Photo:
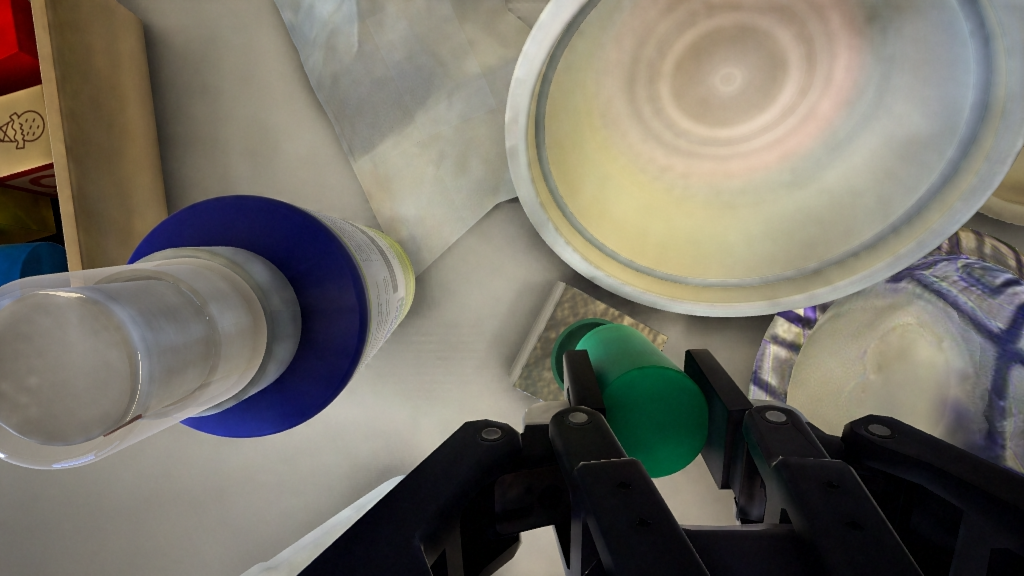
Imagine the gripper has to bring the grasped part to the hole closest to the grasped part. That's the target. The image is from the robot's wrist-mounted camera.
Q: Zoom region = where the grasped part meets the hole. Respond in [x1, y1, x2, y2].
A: [490, 260, 730, 500]
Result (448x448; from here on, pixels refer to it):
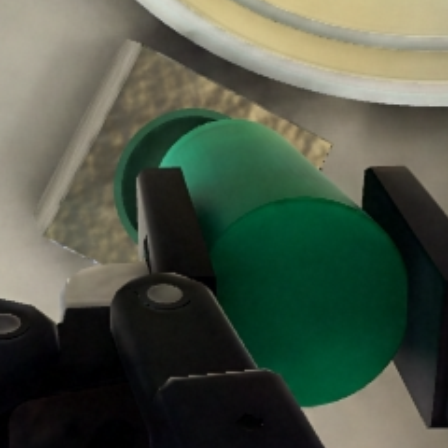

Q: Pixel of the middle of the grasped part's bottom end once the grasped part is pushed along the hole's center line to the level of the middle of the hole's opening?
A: (191, 166)

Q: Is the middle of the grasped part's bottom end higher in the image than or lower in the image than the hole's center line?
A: Higher

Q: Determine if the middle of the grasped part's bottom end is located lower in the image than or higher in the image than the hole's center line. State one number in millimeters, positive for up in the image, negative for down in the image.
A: 5

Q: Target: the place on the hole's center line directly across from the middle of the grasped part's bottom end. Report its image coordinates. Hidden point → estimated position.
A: (232, 219)

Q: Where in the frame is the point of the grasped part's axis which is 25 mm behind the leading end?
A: (255, 232)

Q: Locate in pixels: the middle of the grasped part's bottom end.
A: (230, 195)

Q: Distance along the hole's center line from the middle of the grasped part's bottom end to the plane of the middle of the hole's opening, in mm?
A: 33 mm

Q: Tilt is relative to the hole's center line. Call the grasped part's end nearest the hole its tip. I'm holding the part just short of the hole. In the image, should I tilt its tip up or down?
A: Down

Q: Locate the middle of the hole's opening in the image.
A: (192, 187)

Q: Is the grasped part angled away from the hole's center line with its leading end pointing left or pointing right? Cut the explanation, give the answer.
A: Right

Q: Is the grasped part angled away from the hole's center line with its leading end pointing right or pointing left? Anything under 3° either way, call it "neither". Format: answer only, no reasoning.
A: Right

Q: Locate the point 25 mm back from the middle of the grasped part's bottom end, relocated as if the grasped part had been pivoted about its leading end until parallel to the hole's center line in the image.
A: (270, 223)

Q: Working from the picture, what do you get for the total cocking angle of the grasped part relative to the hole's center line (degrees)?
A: 7
